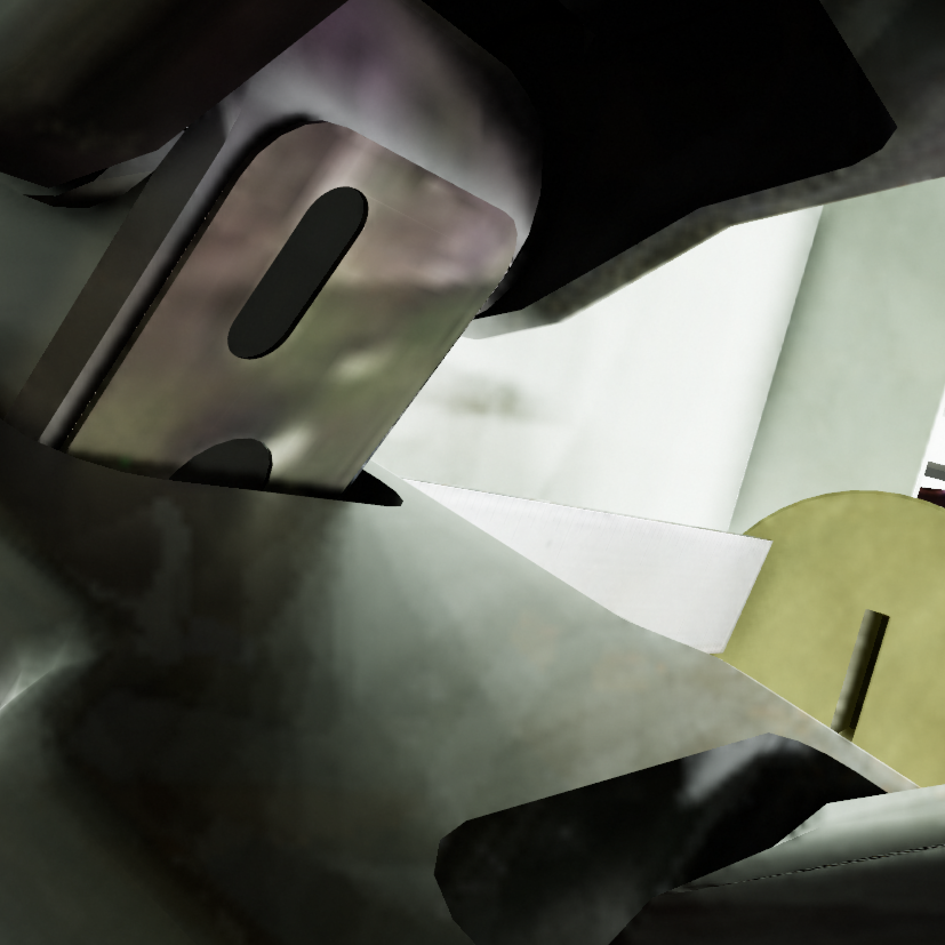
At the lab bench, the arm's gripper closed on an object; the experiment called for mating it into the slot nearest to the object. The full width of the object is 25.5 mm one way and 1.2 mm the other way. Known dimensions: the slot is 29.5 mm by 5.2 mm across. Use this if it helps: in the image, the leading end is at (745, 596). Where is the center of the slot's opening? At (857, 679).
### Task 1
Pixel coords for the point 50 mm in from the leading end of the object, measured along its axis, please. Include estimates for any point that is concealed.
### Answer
(628, 590)
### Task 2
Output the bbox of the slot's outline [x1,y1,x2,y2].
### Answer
[825, 608, 890, 750]
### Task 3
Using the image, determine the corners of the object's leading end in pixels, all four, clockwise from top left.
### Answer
(768, 538), (773, 540), (723, 653), (718, 650)
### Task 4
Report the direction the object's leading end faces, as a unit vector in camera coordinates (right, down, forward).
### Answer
[0.50, 0.07, 0.86]
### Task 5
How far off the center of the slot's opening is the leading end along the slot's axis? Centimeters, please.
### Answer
Hard to tell when looking along the axis: roughly 0.8 to 3.3 cm. A look from the side would help.
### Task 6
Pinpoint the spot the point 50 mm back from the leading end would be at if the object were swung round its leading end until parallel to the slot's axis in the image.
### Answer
(656, 602)
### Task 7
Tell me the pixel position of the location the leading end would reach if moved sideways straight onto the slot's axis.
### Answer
(843, 686)
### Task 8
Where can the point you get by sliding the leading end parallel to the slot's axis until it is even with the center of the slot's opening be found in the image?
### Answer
(764, 594)
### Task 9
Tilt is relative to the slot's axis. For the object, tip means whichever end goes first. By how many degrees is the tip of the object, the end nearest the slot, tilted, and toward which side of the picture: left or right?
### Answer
6° to the right
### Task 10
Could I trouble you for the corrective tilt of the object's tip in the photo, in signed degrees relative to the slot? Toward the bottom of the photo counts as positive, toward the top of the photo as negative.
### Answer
-2°
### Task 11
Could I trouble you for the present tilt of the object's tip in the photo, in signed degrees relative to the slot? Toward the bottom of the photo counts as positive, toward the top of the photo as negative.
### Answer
+2°
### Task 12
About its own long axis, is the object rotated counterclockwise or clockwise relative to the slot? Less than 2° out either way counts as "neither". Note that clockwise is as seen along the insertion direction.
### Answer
clockwise
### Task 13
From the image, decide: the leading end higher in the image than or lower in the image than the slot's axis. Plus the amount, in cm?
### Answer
higher, 1.7 cm
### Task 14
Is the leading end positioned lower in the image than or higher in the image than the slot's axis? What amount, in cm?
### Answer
higher, 1.7 cm
